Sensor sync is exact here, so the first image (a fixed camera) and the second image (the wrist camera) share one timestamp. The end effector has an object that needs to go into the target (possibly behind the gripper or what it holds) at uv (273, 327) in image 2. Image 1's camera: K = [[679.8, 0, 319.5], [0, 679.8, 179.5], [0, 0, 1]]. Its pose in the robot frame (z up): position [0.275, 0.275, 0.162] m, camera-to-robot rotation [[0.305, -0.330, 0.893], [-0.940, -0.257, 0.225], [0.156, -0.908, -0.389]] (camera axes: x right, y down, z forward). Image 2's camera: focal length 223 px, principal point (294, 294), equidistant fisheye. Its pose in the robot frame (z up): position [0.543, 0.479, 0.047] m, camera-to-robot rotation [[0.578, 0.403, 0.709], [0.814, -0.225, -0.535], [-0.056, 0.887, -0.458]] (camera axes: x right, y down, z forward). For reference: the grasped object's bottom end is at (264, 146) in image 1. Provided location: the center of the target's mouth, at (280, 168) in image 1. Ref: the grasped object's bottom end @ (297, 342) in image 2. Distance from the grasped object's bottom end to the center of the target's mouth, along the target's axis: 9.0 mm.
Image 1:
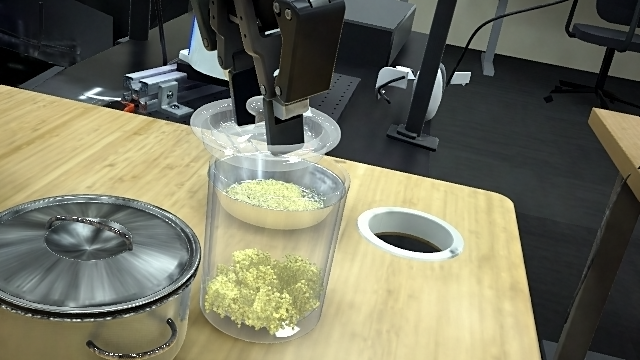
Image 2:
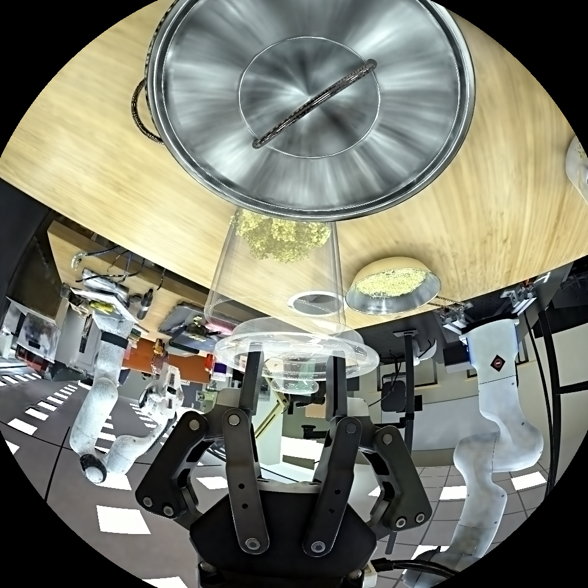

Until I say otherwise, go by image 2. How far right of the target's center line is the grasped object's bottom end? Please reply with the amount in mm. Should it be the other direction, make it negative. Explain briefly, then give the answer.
Leading end at (297, 342), target at (273, 327)
Gap along the axis ≈ 9.0 mm
Pushed straight in, it lands at (298, 327)
Its miss has a component of 24.3 px right
Scale that way ≈ 1.67 px/mm
Offset = 24.3 / 1.67 = 14.6 mm
Answer: 14.6

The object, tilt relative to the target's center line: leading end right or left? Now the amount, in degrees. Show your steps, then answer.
Leading end at (297, 342)
20 mm back along its center line: (295, 376)
If it were straight, that would be at (295, 376)
The difference has a component of 0.5 px left
At about 1.82 px/mm, that's 0.5 / 1.82 = 0.3 mm
Its rear end leans asin(0.3 / 20) = 1° that way, so its leading end points right
Answer: Right, 1°

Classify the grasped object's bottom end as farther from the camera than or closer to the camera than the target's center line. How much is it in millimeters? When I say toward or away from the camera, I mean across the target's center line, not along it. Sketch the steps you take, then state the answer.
Image 2: leading end at (297, 342), target at (273, 327)
Image 1: leading end at (264, 146), target at (280, 168)
Let g be the gap along the axis, d the offset away from image 2's camera, and s the offset to the right in image 2
s ≈ 14.6 mm
In image 2 it looks 6.9 mm out along the axis: 0.95 g + 0.31 d - 0.02 s = 6.9
In image 1 it looks -11.8 mm across the axis (right is positive): 0.83 d - 0.55 s = -11.8
Solving: g = 9.1 mm, d = -4.5 mm
Answer: Closer, 4.5 mm

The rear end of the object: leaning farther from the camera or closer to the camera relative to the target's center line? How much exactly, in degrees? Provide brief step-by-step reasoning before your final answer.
If it were straight, the object would be seen about 75° from end-on
It's seen about 72° from end-on
Its rear end leans 75 - 72 = 3° closer to the camera, so its leading end points farther from the camera
Answer: Closer, 3°
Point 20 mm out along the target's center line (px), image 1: (285, 137)
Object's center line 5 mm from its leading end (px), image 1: (265, 138)
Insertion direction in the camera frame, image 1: [-0.16, 0.91, 0.39]
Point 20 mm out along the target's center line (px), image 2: (270, 360)
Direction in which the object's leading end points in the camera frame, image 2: [0.07, -0.86, 0.51]
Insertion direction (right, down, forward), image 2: [0.06, -0.89, 0.46]
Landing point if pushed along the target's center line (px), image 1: (262, 159)

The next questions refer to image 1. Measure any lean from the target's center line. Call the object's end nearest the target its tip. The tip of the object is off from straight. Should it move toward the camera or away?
toward

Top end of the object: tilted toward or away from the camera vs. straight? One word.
toward
